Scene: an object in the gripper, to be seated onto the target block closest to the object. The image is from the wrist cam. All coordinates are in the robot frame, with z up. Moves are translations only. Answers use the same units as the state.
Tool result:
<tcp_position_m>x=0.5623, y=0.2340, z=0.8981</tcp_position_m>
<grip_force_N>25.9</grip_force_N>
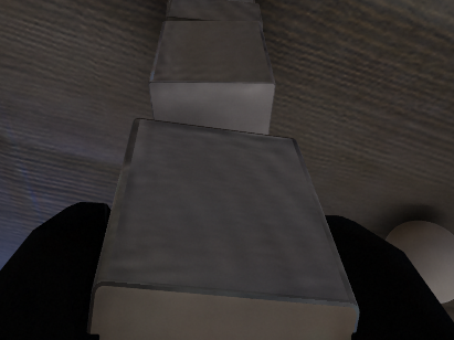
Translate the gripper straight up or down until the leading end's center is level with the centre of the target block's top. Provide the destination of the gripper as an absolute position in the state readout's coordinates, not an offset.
x=0.5623, y=0.2340, z=0.8742
